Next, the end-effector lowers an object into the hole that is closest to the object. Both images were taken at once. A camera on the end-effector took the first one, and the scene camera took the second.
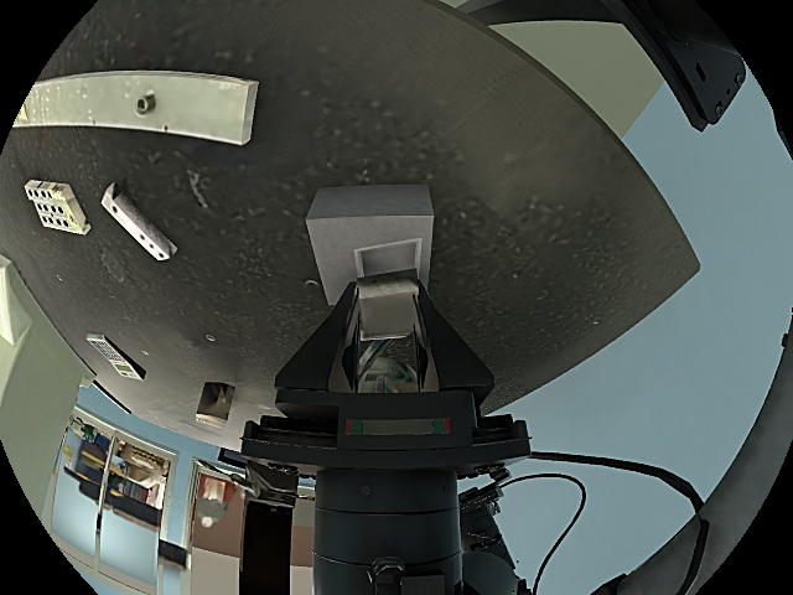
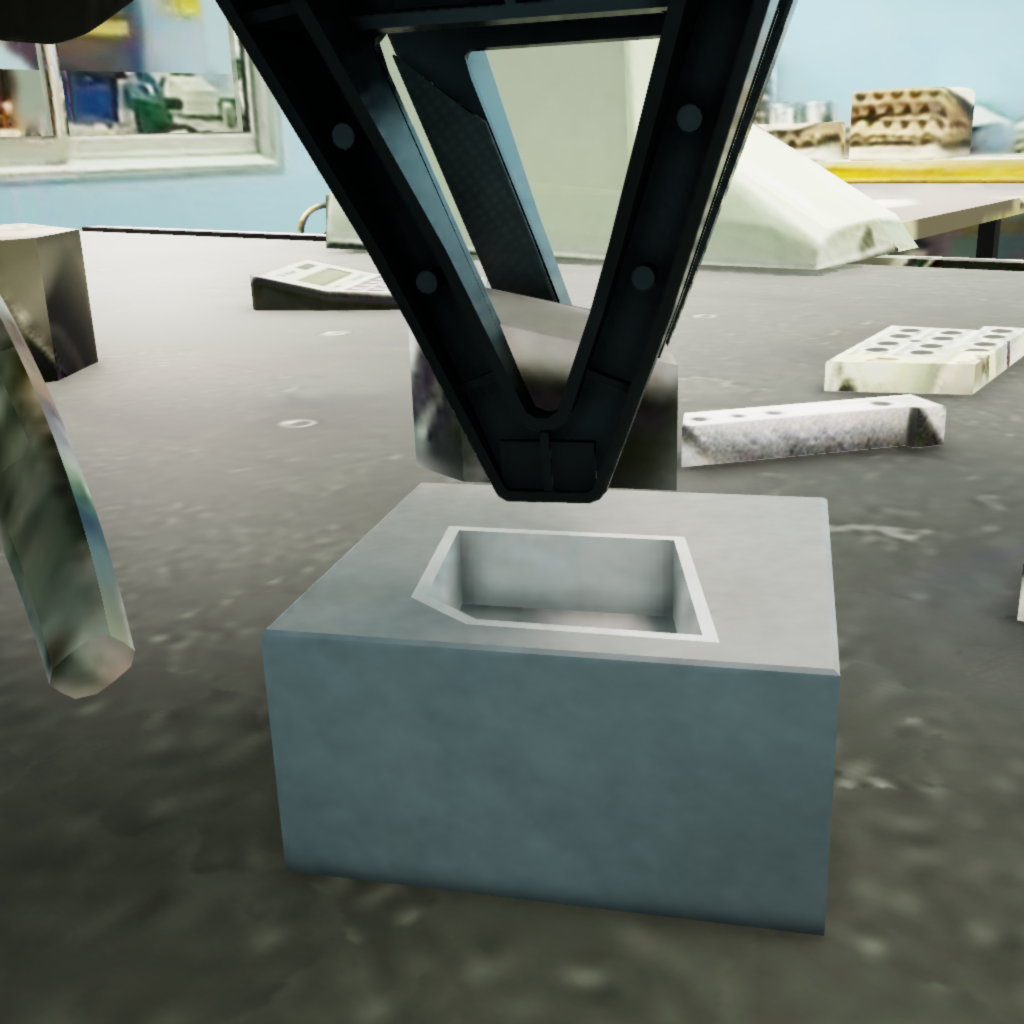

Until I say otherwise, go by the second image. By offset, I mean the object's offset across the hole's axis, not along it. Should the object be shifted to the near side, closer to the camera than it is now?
Yes
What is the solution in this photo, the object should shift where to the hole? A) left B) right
B
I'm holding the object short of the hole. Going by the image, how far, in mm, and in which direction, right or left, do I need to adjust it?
2 mm, right
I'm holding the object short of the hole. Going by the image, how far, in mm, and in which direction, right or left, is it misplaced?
2 mm, left
